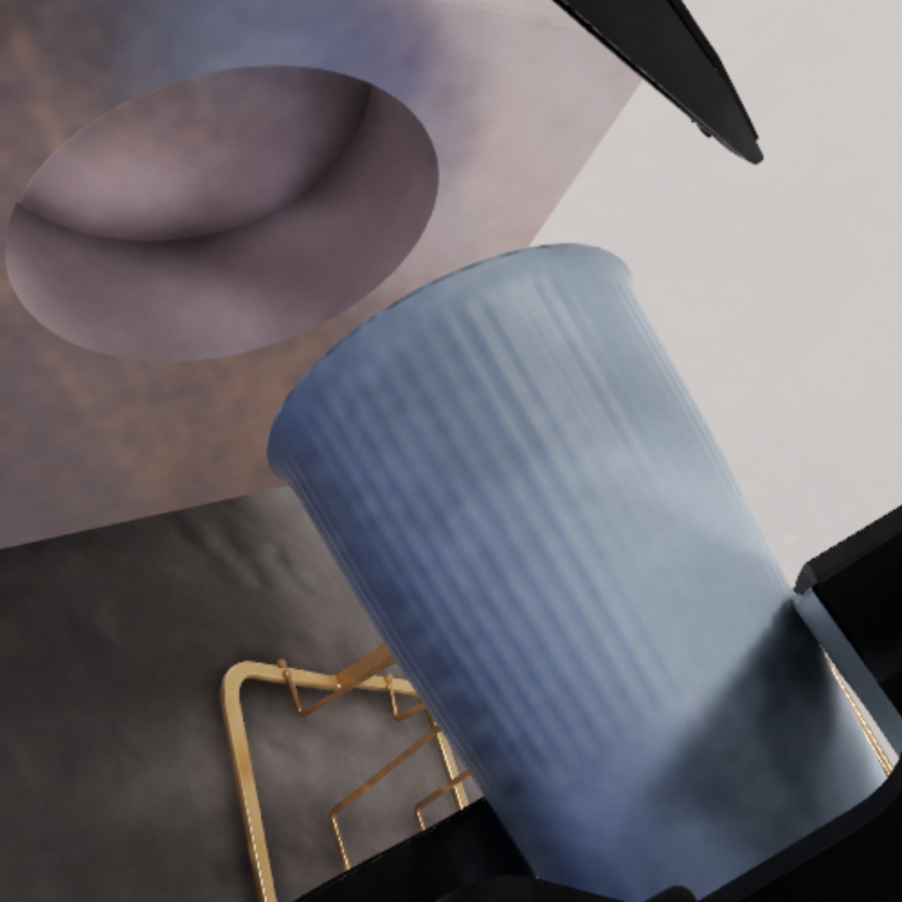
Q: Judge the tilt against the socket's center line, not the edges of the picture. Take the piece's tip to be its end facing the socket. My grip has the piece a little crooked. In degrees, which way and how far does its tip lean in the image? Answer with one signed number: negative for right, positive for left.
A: 1.7°
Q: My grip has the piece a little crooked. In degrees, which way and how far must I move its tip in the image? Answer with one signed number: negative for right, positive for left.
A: -1.7°
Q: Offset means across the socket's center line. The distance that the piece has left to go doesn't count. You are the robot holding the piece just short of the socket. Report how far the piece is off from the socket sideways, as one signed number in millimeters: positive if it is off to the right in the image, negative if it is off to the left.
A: +26.3 mm
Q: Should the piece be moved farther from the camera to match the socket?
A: No
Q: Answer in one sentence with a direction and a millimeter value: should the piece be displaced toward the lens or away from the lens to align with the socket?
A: It should be displaced 18.2 mm toward the lens.
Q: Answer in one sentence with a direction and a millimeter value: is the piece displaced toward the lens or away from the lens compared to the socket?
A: It is displaced 18.2 mm away from the lens.
